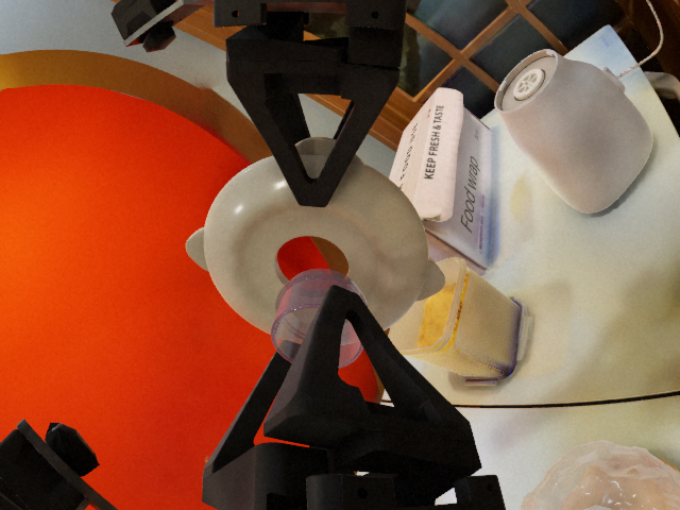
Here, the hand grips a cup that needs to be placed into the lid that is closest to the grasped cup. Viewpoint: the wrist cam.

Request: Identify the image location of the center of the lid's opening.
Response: (309, 274)
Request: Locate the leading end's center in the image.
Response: (323, 300)
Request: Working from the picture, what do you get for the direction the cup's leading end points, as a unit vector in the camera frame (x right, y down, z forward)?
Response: [0.06, -0.53, 0.85]
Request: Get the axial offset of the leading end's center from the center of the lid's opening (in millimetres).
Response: 24.5 mm
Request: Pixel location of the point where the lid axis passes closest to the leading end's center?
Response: (303, 302)
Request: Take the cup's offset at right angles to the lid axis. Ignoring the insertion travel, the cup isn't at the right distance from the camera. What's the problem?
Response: It's too close to the camera.
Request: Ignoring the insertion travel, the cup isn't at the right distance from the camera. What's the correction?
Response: Move it farther from the camera.
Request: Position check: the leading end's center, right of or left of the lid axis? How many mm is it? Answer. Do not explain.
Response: Right, 9.8 mm
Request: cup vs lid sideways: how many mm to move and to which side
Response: 9.8 mm, left
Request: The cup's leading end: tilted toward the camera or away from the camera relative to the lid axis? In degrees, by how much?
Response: Away, 1°
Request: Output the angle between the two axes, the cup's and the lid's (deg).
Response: 1°
